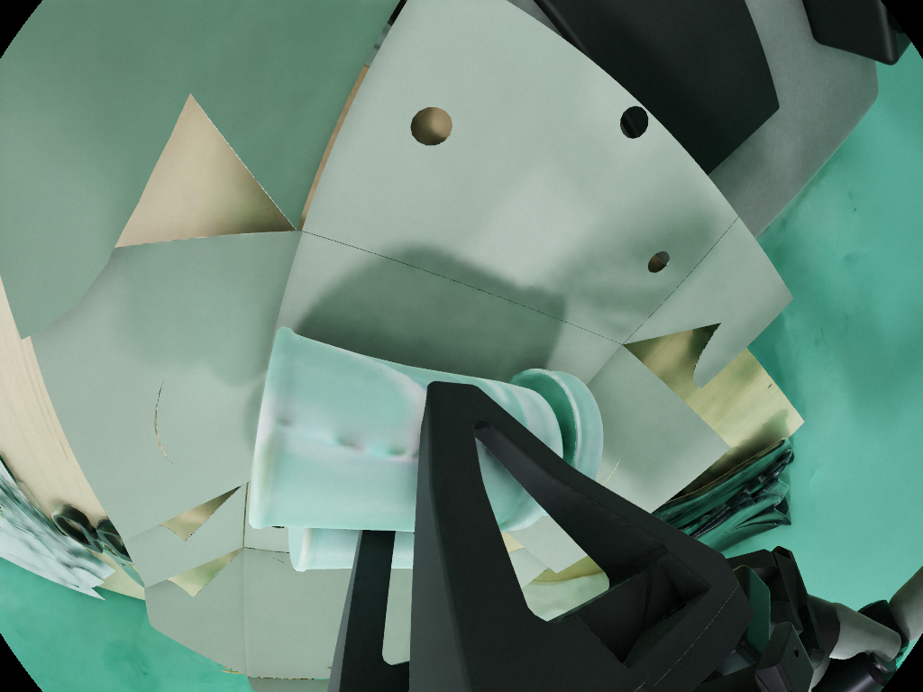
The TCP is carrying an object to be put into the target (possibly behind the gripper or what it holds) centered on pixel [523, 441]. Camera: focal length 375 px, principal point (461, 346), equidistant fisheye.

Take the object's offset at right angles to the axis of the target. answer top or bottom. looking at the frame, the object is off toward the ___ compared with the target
bottom
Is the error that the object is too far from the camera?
No
